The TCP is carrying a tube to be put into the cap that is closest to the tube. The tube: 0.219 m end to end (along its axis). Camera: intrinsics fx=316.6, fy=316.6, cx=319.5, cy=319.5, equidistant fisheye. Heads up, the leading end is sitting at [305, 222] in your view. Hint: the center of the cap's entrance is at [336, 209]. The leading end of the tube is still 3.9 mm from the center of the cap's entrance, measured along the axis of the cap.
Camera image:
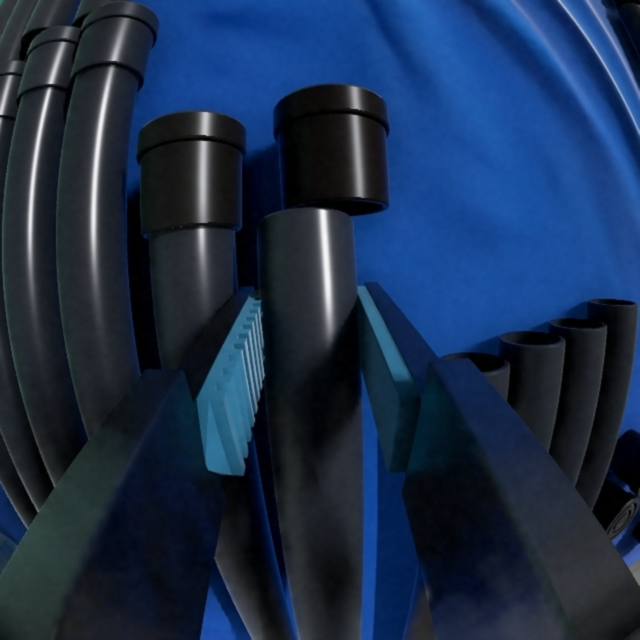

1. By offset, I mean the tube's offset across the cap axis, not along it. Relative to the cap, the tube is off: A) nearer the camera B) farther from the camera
A
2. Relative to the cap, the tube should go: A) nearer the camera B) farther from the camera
B
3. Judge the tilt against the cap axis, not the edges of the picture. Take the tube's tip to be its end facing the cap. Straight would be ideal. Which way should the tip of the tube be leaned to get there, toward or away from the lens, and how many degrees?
Toward the lens, 9°
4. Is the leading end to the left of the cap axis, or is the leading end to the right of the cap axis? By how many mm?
Left, 8 mm
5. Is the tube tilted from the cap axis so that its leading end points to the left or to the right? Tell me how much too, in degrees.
0°
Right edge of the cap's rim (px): [382, 208]
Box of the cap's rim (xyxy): [289, 199, 383, 217]
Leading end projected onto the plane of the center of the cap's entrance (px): [304, 208]
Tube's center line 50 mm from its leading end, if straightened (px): [314, 404]
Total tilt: 9°
